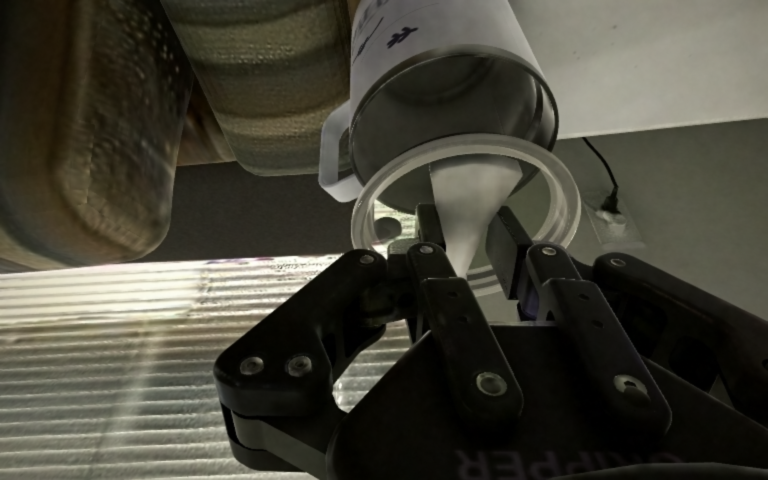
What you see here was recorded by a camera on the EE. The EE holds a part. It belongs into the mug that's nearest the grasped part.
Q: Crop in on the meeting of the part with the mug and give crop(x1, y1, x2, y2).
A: crop(320, 0, 680, 360)
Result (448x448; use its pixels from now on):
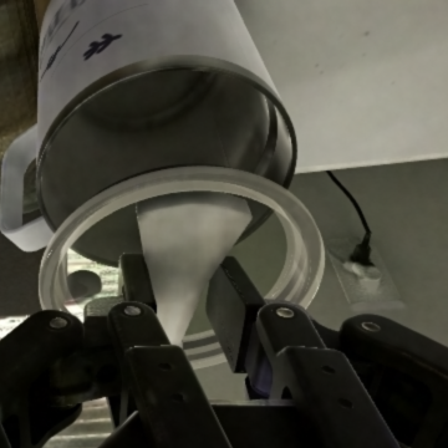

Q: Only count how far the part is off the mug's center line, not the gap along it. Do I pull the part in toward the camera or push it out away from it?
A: Pull it in toward the camera, 13.7 mm.

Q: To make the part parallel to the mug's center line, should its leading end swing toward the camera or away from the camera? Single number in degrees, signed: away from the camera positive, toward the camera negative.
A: -5.5

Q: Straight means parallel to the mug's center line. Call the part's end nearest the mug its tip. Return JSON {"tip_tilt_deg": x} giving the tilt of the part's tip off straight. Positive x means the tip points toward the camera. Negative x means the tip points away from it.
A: {"tip_tilt_deg": -5.5}
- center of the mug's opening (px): x=163, y=188
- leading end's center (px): x=173, y=270
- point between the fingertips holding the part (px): x=173, y=280
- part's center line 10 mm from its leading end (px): x=177, y=292
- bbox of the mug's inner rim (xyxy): [40, 70, 291, 268]
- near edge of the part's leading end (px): x=153, y=166
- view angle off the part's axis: 45.9°
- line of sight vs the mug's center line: 42.5°
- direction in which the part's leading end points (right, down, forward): [0.00, -0.75, 0.67]
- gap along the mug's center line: 25.2 mm
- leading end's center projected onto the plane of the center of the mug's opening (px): x=163, y=217
